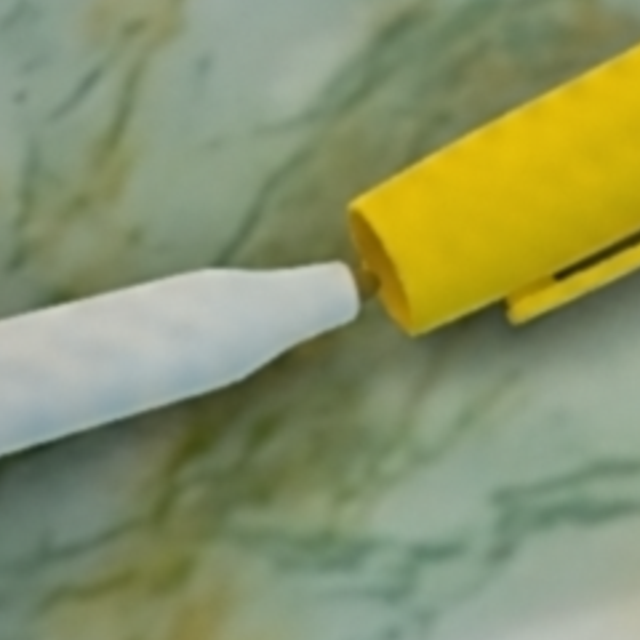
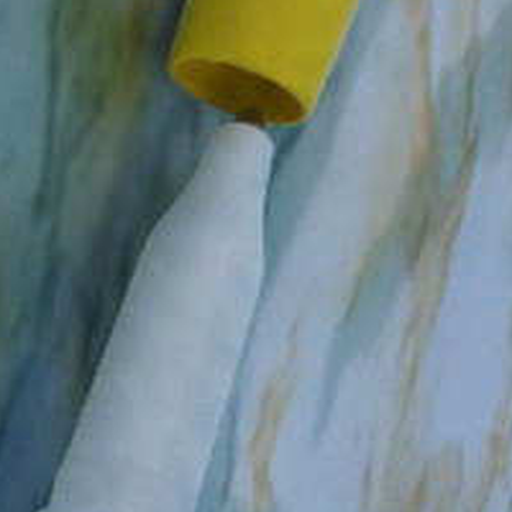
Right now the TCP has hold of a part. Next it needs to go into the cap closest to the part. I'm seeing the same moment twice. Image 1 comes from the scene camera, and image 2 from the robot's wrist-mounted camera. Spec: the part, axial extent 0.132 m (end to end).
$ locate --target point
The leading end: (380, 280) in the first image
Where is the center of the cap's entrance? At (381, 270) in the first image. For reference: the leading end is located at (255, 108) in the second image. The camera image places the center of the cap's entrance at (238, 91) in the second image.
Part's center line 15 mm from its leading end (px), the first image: (179, 337)
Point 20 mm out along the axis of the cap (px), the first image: (134, 397)
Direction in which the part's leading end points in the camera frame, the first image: [0.95, -0.29, 0.15]
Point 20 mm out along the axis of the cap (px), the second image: (139, 359)
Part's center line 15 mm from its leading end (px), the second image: (192, 296)
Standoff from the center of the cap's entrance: 0.6 mm
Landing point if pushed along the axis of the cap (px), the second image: (258, 100)
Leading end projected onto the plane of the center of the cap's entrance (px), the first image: (388, 276)
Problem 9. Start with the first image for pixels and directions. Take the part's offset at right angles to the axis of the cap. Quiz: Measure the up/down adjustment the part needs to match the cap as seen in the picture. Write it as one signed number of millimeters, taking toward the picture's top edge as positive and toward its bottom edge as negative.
+0.6 mm
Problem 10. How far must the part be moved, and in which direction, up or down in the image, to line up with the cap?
0.6 mm up
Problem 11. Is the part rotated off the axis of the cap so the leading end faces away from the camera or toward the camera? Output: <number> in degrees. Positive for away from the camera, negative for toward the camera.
3
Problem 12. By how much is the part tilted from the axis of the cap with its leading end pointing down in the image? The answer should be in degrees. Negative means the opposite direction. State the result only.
11
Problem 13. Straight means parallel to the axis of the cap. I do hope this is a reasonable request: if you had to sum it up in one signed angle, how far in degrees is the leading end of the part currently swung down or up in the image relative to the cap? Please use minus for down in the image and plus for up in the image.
-11°
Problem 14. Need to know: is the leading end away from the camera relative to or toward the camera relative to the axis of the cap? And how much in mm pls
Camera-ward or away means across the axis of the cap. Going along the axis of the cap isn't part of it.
1.4 mm toward
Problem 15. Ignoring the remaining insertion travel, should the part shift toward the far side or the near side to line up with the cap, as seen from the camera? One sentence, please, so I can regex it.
It should shift toward the far side.
